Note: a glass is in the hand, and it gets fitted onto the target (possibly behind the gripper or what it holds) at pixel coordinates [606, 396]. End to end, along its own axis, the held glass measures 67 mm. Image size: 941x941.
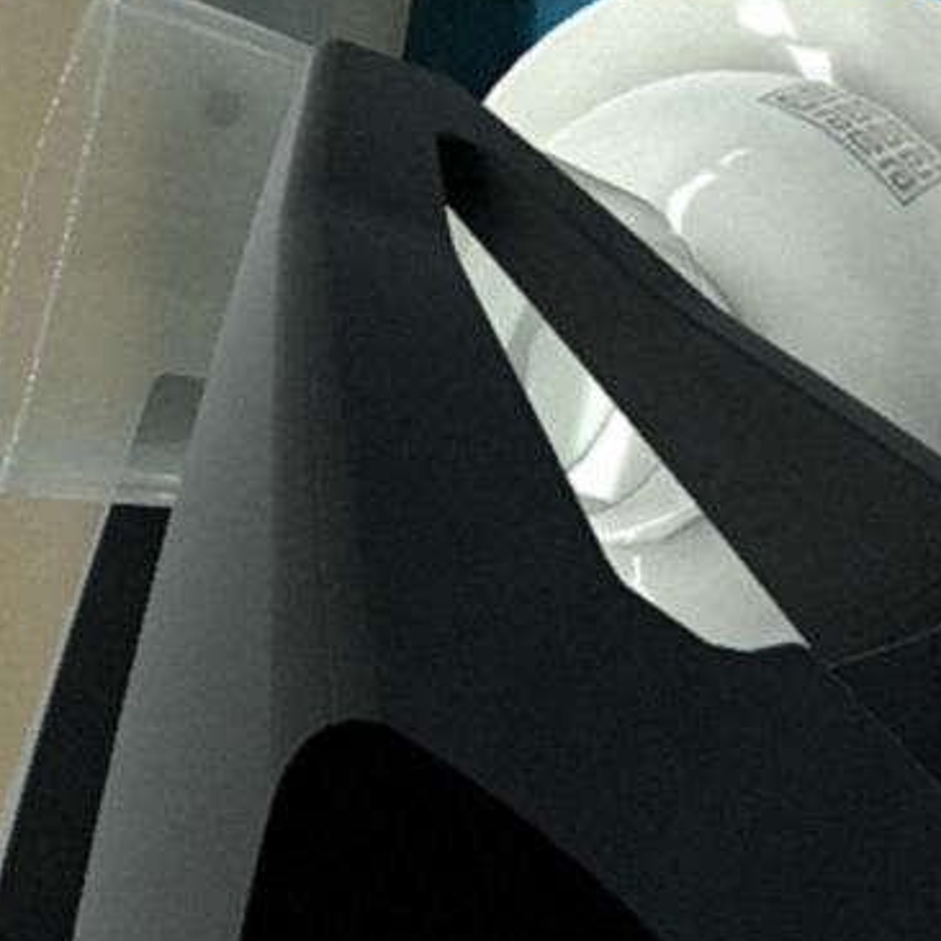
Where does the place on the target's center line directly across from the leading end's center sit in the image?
[534, 410]

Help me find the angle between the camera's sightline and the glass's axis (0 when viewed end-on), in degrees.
49

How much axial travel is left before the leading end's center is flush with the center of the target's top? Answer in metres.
0.0188 m

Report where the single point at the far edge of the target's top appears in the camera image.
[483, 414]

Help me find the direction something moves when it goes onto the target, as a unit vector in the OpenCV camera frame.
[0.69, -0.01, 0.73]

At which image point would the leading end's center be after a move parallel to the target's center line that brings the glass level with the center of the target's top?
[657, 348]

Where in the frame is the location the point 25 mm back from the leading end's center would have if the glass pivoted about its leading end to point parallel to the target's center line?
[464, 371]

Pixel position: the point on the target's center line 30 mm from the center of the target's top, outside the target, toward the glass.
[482, 420]

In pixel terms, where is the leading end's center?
[590, 356]

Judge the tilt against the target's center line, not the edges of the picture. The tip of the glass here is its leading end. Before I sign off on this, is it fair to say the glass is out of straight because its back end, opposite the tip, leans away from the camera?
Yes

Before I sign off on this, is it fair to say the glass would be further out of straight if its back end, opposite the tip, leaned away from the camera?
Yes

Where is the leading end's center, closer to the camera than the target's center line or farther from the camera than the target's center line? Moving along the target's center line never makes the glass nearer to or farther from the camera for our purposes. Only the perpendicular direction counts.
closer

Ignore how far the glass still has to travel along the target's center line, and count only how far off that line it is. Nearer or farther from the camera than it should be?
nearer

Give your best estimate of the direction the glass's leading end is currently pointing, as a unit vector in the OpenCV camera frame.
[0.86, 0.21, 0.47]

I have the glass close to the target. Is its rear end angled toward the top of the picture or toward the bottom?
Top

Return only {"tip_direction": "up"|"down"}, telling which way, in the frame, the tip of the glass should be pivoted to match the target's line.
{"tip_direction": "up"}

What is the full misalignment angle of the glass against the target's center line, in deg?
22
